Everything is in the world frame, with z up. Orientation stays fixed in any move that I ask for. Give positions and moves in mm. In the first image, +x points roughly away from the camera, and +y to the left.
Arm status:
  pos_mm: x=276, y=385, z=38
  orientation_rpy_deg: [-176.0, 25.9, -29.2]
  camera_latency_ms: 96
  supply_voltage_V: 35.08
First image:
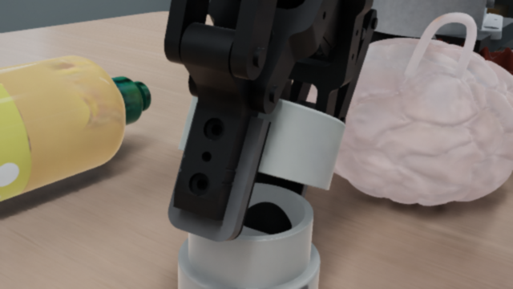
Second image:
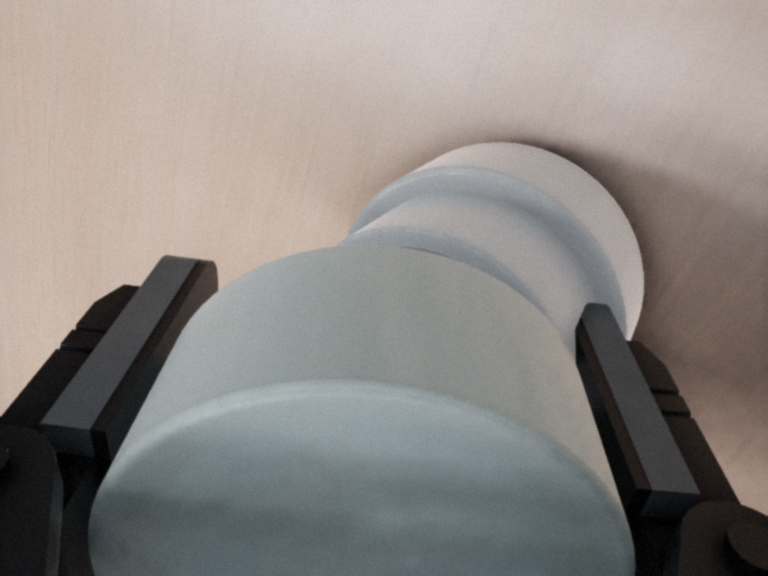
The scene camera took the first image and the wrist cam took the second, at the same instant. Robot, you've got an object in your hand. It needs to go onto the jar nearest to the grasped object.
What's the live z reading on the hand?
38 mm
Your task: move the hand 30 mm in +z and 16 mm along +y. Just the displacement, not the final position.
x=0, y=16, z=30
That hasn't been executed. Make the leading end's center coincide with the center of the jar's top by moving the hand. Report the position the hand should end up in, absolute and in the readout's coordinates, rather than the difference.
x=276, y=385, z=23
